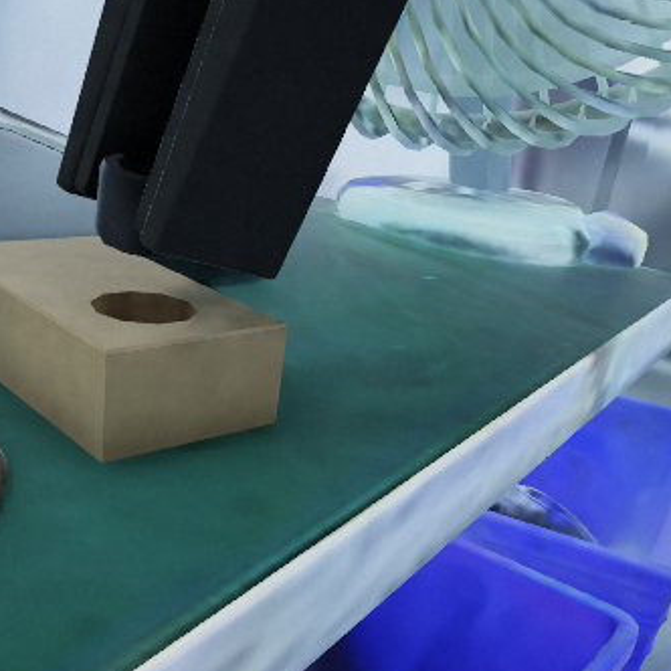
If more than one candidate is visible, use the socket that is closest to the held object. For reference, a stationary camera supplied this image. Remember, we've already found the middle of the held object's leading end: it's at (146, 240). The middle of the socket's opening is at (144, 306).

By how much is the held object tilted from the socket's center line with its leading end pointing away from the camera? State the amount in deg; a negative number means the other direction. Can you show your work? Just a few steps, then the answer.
Leading end at (146, 240)
10 mm back along its center line: (154, 172)
If it were straight, that would be at (150, 170)
The difference has a component of 1.3 px toward the camera
At about 1.14 px/mm, that's 1.3 / 1.14 = 1.1 mm
Its top leans asin(1.1 / 10) = 6° that way, so its leading end points away from the camera
So: 6

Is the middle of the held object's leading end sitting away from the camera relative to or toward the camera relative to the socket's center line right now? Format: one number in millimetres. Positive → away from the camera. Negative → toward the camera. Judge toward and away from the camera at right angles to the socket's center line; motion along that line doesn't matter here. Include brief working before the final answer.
Leading end at (146, 240), socket at (144, 306)
Gap along the axis ≈ 11.5 mm
Pushed straight in, it lands at (143, 315)
Its miss has a component of 8.4 px toward the camera
Scale that way ≈ 1.92 px/mm
Offset = 8.4 / 1.92 = 4.4 mm
So: -4.4

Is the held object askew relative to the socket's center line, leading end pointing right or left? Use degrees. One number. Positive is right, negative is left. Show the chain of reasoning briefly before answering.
Leading end at (146, 240)
10 mm back along its center line: (154, 172)
If it were straight, that would be at (150, 170)
The difference has a component of 4.4 px right
At about 7.07 px/mm, that's 4.4 / 7.07 = 0.6 mm
Its top leans asin(0.6 / 10) = 3° that way, so its leading end points left
So: -3

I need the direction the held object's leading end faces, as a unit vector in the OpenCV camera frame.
[-0.17, 0.82, 0.54]

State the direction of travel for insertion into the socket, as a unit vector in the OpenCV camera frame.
[-0.10, 0.89, 0.45]

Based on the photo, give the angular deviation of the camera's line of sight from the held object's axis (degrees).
71 deg

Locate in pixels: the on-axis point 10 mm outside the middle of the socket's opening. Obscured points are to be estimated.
(147, 243)
